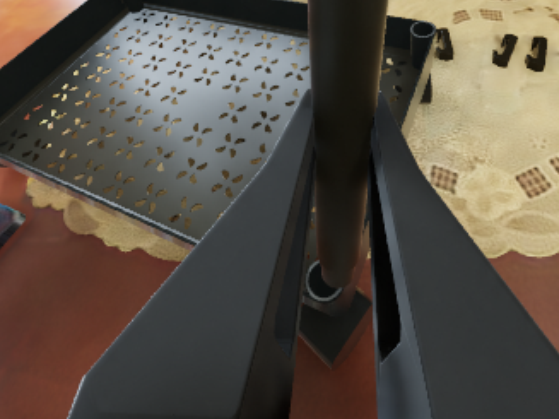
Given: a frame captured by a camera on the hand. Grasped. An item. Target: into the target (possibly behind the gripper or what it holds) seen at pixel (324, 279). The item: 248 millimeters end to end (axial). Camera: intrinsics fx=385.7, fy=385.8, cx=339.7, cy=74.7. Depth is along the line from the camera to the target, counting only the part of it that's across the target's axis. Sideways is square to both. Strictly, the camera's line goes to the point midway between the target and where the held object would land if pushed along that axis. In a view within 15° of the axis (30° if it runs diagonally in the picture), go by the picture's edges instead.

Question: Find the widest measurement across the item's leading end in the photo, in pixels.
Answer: 34 px
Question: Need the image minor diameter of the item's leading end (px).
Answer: 33 px
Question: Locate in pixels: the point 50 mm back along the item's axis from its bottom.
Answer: (340, 201)
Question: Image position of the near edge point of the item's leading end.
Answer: (346, 286)
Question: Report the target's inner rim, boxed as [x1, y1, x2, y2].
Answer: [309, 262, 340, 296]
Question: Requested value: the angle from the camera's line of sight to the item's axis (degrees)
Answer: 24.1 deg
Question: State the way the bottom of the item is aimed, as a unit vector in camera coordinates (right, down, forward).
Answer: [-0.02, 0.78, 0.63]
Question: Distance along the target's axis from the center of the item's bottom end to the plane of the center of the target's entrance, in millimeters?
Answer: 13.8 mm
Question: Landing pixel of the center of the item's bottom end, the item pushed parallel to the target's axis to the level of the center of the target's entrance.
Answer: (342, 280)
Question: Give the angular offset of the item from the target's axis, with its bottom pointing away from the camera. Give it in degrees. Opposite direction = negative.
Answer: -3.1
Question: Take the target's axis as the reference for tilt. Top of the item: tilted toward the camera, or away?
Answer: Away
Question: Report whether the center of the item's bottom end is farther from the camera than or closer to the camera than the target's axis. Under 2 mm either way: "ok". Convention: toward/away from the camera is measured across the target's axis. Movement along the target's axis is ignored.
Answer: Closer
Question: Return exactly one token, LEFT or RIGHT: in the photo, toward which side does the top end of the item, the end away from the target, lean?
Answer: RIGHT
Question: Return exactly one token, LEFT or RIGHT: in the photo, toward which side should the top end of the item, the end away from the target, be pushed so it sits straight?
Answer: LEFT
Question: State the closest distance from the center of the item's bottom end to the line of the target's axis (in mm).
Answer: 7.8 mm
